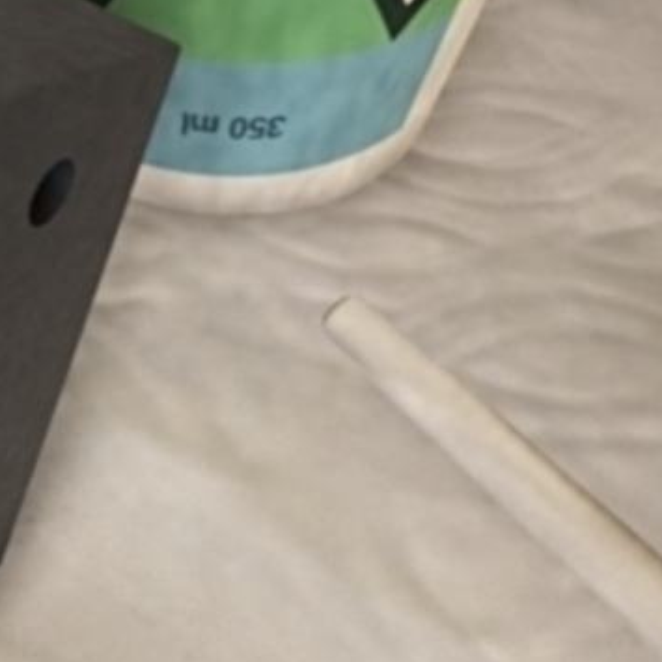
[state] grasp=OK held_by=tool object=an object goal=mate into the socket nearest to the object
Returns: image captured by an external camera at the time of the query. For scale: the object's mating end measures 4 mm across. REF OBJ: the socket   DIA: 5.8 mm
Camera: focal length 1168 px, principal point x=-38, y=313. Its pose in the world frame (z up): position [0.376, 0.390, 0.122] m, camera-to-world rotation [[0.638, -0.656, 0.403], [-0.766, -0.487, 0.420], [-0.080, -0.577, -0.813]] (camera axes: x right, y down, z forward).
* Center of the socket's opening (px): x=51, y=193
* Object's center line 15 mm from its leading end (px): x=513, y=471
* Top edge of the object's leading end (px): x=353, y=289
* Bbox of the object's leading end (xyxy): [315, 289, 353, 327]
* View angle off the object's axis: 79°
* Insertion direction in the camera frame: [-0.77, -0.49, 0.42]
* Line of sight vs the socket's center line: 66°
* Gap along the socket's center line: 23 mm
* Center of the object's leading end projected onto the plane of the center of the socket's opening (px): x=65, y=163
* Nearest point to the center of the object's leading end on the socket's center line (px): x=316, y=340
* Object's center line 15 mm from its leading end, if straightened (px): x=551, y=425

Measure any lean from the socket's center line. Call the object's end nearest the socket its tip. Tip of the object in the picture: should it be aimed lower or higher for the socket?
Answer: lower

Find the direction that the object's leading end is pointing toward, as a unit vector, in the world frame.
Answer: [0.21, 0.97, 0.12]

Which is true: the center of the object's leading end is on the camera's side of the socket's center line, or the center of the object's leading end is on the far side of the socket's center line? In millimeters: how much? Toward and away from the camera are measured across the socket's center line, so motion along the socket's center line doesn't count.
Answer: 0 mm

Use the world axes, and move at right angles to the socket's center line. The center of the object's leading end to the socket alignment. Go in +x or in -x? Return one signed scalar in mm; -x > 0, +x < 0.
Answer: 2

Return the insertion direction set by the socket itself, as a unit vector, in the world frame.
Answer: [0.00, 1.00, 0.00]
